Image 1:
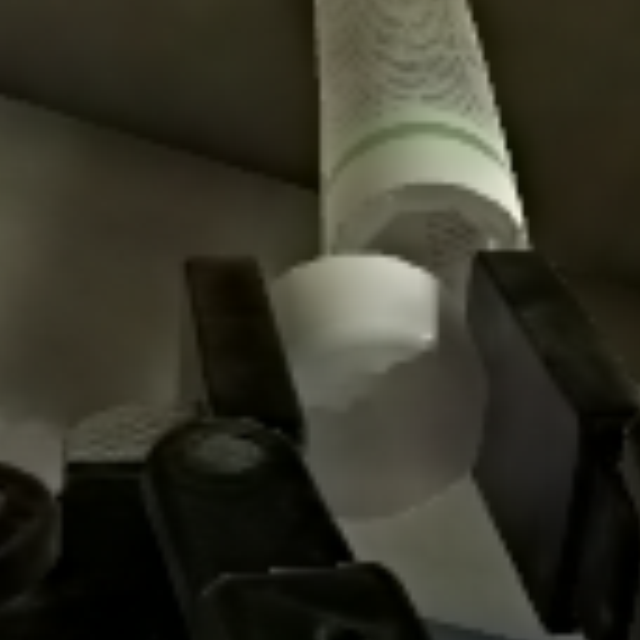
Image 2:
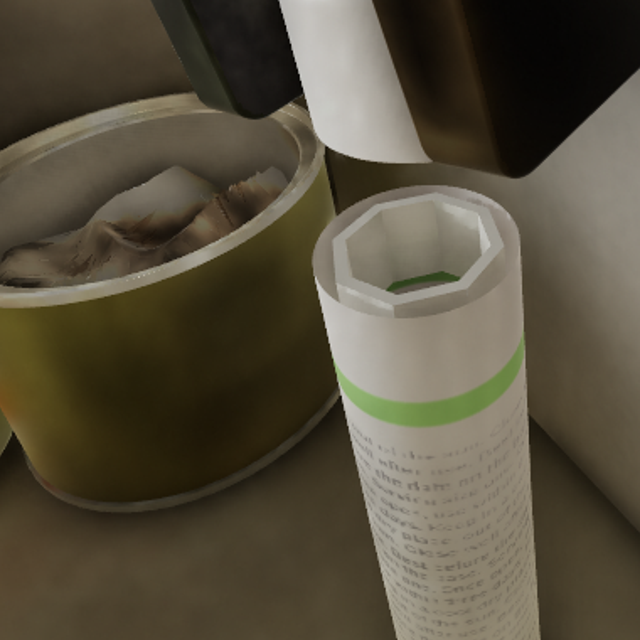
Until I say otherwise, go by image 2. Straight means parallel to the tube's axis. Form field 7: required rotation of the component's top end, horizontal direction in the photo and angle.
Right, 4°
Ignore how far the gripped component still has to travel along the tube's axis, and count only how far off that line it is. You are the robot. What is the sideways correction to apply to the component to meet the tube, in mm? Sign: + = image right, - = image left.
-5.1 mm
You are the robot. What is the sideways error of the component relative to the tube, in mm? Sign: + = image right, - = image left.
+5.1 mm
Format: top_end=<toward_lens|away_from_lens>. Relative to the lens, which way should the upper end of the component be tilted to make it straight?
top_end=toward_lens
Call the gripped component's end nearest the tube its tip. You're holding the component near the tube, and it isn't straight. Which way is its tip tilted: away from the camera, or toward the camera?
toward
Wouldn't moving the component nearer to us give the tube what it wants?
No
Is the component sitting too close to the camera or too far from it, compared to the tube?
Too close
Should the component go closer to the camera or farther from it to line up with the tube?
Farther
